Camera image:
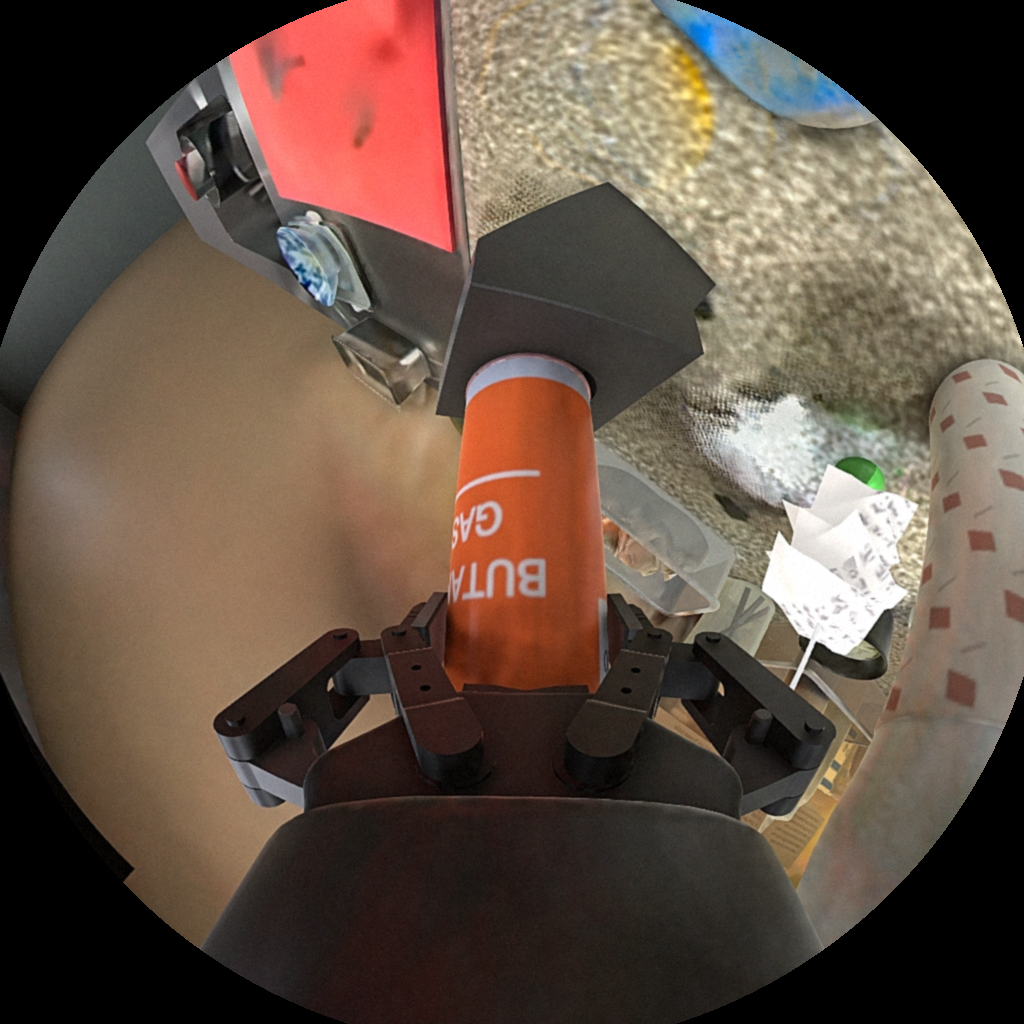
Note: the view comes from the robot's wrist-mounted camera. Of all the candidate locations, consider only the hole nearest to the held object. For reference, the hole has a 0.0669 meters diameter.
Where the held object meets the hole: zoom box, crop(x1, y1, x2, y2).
crop(210, 240, 800, 830)
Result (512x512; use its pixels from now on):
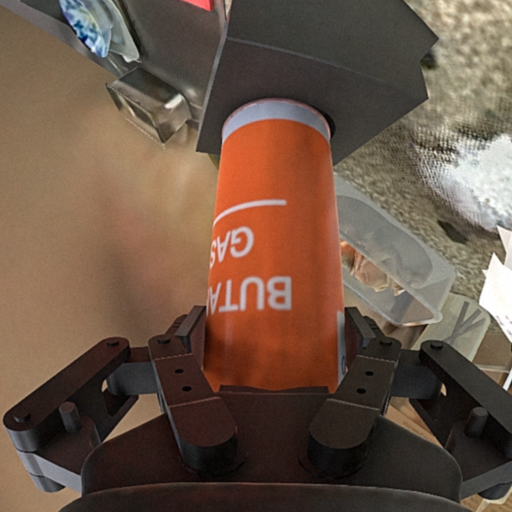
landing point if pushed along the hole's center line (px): [276, 125]
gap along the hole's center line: 7.6 mm
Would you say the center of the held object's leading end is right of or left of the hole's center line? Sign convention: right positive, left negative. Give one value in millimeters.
-4.0
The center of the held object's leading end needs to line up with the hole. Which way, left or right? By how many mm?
right, 4.0 mm
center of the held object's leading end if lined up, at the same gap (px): [282, 140]
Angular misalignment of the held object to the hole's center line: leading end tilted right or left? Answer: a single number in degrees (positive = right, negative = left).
-1.5
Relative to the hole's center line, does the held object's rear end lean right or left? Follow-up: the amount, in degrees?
right, 1.5°
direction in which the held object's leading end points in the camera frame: [0.02, -0.91, 0.41]
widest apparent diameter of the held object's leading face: 107 px
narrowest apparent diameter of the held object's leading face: 71 px
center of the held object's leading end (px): [275, 136]
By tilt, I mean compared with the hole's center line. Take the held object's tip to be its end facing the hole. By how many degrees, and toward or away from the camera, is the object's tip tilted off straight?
13.7 degrees, away from the camera.
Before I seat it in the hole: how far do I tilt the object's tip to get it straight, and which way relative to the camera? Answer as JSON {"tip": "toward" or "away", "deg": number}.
{"tip": "toward", "deg": 13.7}
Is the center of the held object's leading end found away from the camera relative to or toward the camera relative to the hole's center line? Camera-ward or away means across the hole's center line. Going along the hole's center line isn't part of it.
toward
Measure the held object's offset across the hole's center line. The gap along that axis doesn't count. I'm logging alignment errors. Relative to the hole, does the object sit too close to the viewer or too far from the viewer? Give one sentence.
It sits too close to the viewer.
